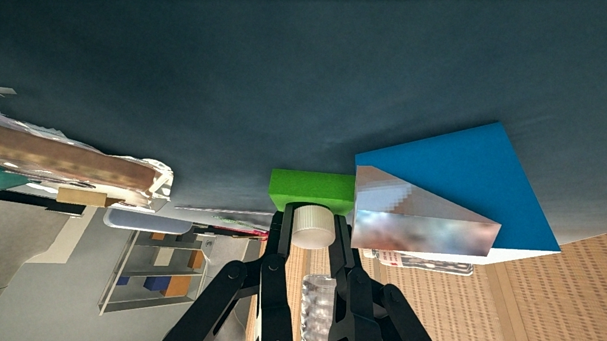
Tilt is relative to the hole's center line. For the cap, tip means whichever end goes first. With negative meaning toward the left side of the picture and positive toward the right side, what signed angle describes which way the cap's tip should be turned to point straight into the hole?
+4.2°
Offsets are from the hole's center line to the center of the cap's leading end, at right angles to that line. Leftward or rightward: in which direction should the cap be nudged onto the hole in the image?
Leftward
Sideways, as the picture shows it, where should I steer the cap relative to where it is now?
Further left
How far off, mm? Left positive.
-4 mm
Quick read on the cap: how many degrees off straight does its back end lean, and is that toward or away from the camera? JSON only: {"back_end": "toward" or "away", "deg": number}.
{"back_end": "toward", "deg": 21.8}
